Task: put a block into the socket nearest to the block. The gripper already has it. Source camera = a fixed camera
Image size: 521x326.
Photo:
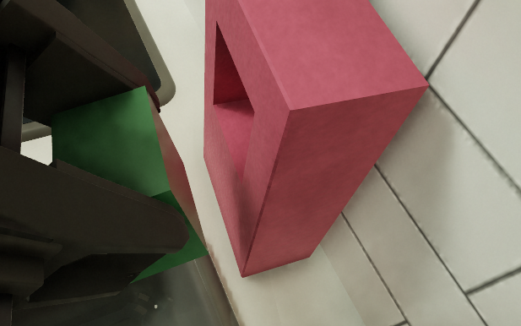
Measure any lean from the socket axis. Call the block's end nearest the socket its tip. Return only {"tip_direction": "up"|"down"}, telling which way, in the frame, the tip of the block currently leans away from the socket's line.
{"tip_direction": "up"}

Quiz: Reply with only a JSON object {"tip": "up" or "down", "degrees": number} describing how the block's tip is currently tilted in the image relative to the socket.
{"tip": "up", "degrees": 8}

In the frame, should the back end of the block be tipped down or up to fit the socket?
up

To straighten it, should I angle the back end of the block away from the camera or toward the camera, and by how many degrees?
Toward the camera, 10 degrees

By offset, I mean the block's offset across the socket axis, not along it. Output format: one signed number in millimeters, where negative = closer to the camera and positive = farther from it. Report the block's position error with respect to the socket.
-11.5

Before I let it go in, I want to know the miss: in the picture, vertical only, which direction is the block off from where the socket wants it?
Down

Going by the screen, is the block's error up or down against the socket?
The error is down on the screen.

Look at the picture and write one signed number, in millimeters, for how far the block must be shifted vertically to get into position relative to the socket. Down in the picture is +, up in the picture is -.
-17.0 mm
